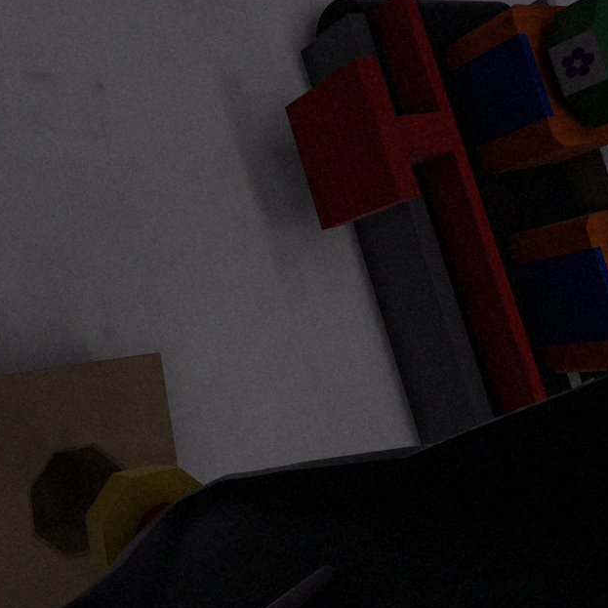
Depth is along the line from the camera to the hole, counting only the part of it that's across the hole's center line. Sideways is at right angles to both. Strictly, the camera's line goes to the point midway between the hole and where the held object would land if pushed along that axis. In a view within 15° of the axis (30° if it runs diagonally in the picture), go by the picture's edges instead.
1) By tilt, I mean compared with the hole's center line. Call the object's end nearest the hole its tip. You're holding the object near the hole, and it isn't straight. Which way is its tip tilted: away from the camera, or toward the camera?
away

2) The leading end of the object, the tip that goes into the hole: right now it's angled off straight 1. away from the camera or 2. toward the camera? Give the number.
1
